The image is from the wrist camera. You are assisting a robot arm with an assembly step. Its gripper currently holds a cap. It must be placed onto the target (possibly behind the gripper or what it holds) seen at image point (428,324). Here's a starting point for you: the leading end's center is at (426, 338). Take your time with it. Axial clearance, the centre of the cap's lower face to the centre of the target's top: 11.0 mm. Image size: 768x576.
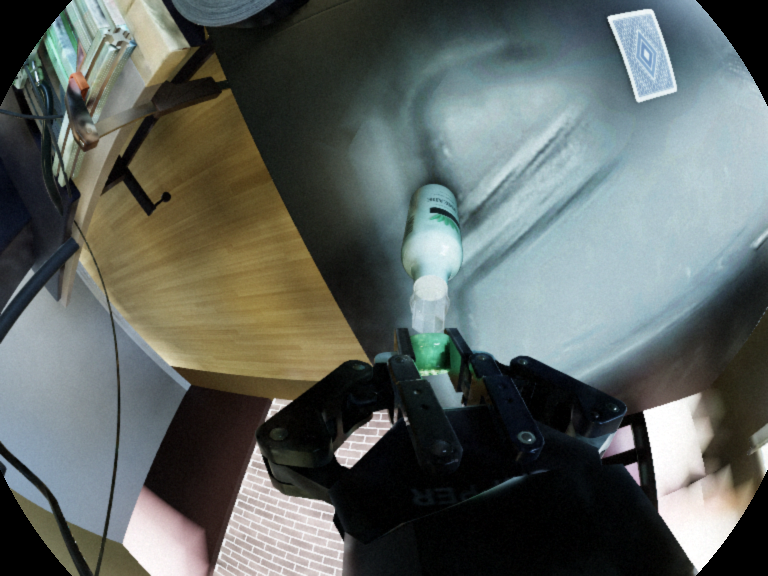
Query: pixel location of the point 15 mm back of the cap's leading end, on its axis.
(428, 364)
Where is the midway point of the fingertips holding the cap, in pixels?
(424, 342)
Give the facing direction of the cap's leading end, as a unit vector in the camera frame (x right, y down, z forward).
[-0.02, -0.91, 0.41]
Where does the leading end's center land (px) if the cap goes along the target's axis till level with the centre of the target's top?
(427, 323)
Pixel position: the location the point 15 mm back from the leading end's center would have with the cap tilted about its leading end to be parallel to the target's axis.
(425, 360)
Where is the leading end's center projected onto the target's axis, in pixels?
(427, 338)
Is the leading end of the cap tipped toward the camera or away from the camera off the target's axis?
toward
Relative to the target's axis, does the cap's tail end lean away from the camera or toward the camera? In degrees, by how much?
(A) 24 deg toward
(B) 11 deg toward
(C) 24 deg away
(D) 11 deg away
C
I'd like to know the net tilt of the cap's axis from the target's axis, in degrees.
25 deg
